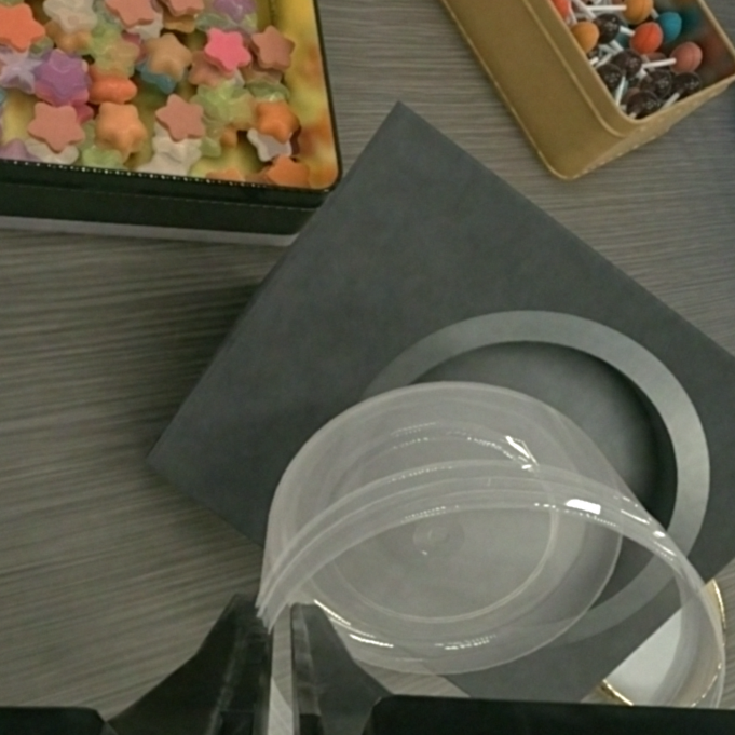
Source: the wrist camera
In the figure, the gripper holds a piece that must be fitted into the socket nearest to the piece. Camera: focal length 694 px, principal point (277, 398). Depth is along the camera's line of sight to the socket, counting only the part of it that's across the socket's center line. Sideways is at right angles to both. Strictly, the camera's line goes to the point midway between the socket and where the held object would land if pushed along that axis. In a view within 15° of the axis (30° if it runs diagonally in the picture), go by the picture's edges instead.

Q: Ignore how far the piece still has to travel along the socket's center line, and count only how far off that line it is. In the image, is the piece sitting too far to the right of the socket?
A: No

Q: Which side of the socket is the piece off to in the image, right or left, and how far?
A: Left, 21 mm

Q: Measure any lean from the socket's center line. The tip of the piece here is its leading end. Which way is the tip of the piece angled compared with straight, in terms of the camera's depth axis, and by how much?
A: Toward the camera, 11°

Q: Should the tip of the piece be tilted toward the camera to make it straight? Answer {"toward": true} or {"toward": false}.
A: {"toward": false}

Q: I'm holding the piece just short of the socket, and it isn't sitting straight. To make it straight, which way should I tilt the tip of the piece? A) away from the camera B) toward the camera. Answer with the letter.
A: A
